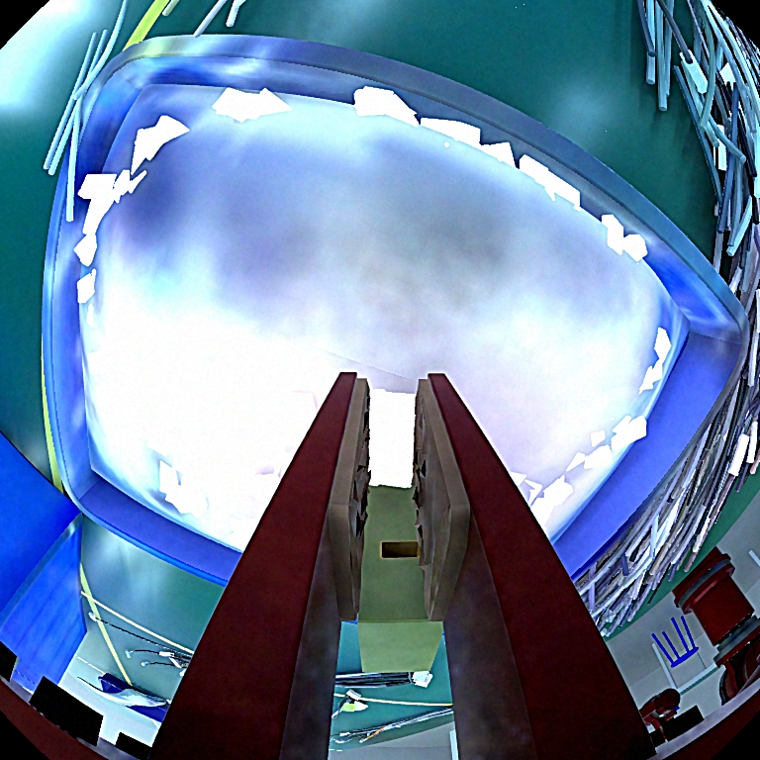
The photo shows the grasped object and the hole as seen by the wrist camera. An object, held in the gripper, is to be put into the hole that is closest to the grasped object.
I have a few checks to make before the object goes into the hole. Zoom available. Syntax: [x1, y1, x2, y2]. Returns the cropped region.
[280, 380, 540, 640]
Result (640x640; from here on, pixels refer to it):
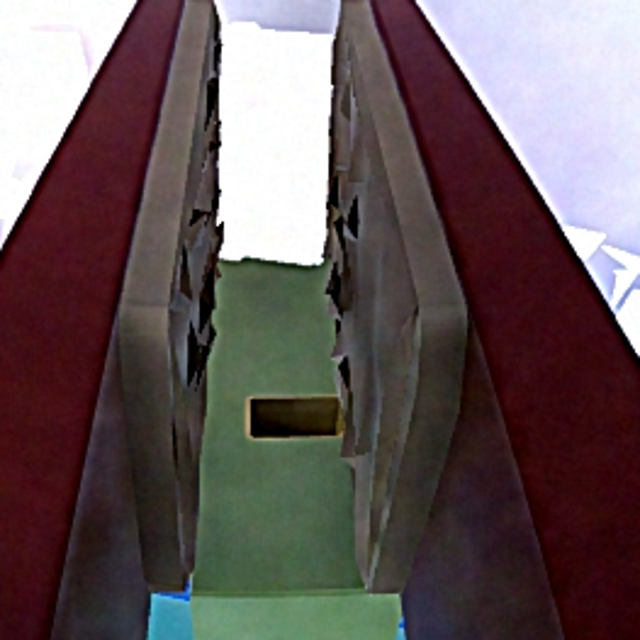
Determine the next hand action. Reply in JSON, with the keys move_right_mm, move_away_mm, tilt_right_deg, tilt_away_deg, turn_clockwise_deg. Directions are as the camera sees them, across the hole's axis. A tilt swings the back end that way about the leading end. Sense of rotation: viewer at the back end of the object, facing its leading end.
{"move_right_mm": 3.0, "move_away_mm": 3.8, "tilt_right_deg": 0, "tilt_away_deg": -12, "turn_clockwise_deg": -17}
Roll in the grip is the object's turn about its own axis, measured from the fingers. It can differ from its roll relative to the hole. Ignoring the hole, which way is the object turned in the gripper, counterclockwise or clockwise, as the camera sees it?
It's turned clockwise in the gripper.
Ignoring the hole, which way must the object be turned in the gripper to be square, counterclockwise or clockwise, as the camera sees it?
It must be turned counterclockwise in the gripper.
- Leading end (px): [273, 254]
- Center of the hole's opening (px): [296, 417]
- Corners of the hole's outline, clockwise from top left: [249, 398], [340, 396], [345, 435], [249, 437]
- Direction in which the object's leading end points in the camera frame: [-0.01, 0.98, 0.18]
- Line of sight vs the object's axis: 62.7 degrees
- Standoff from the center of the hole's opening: 0.0272 m
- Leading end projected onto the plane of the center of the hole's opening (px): [267, 441]
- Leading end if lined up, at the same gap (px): [307, 229]
